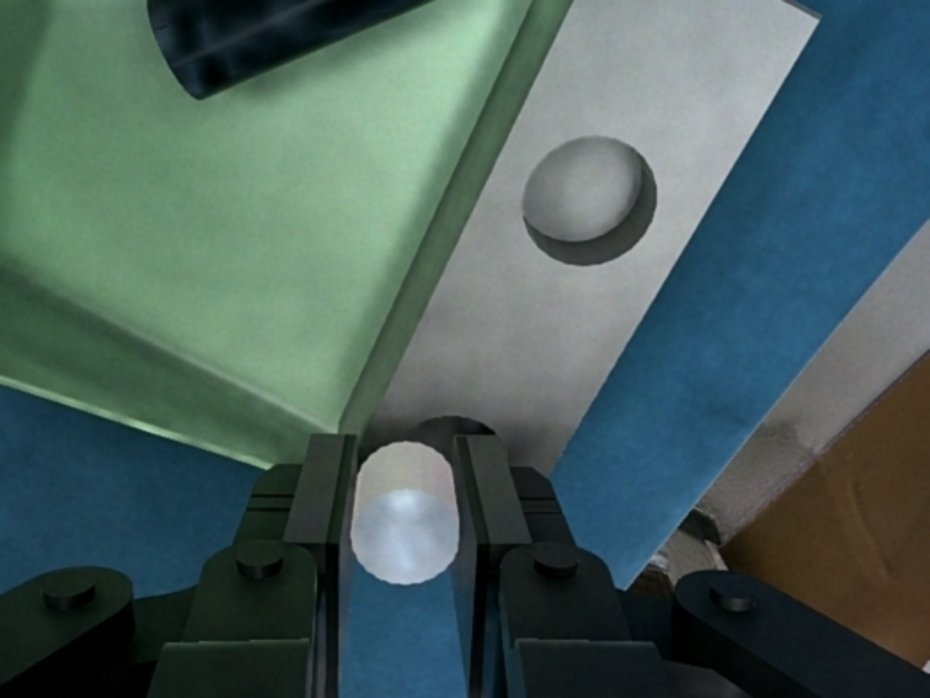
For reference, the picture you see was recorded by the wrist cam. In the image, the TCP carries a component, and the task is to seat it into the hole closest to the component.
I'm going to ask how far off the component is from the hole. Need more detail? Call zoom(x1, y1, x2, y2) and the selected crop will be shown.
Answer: zoom(200, 300, 530, 630)
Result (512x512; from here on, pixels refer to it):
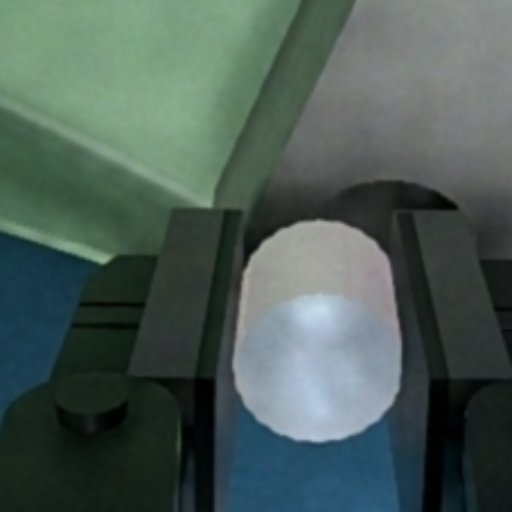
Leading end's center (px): (319, 290)
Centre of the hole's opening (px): (385, 258)
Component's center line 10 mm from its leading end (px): (319, 337)
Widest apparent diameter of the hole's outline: 184 px
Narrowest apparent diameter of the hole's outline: 150 px
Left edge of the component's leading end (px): (241, 294)
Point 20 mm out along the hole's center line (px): (395, 382)
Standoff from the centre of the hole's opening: 5.6 mm
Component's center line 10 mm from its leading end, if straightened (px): (319, 353)
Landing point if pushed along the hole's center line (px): (319, 258)
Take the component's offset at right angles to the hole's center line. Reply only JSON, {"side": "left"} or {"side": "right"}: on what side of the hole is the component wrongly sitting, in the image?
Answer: {"side": "left"}
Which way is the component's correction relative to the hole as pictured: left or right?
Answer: Right
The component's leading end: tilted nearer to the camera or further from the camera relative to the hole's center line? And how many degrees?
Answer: Further, 10°
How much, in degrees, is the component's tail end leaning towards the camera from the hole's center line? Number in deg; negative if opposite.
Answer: 10
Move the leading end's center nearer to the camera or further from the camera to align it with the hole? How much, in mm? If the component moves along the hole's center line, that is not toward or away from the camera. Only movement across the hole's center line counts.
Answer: Further, 0.4 mm
